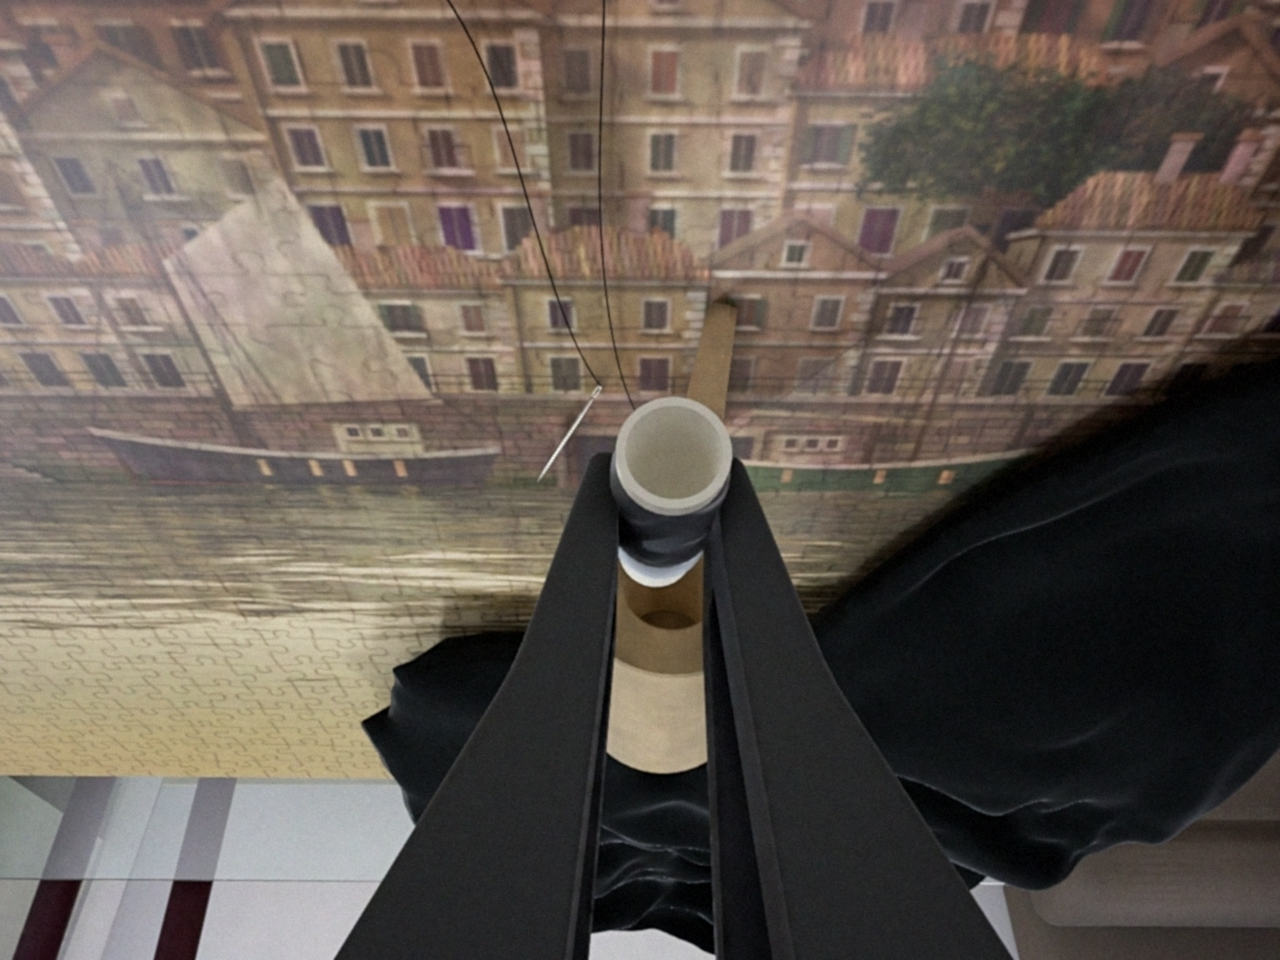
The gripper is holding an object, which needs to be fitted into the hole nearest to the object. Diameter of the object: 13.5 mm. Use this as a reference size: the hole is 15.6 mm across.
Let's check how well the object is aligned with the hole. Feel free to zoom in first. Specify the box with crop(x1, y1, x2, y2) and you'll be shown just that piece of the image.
crop(340, 190, 850, 700)
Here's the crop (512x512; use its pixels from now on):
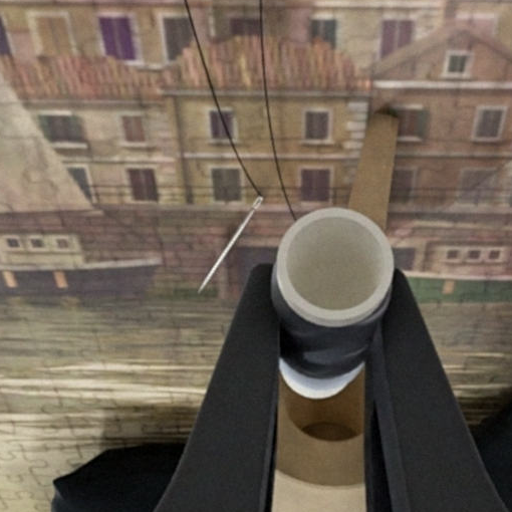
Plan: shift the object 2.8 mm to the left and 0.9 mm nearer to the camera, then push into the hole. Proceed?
No. That move goes the wrong way. Swing the object's tail end 24° further from the camera, pivoting on its leading end. Move the object 2.8 mm to the right and 0.9 mm nearer to the camera. Then push it straight in.
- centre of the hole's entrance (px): [332, 399]
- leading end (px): [317, 360]
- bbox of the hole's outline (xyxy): [283, 359, 380, 441]
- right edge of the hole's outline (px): [380, 402]
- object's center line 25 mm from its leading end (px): [324, 324]
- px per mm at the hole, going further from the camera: 5.2
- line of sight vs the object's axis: 11°
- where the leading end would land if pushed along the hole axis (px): [315, 393]
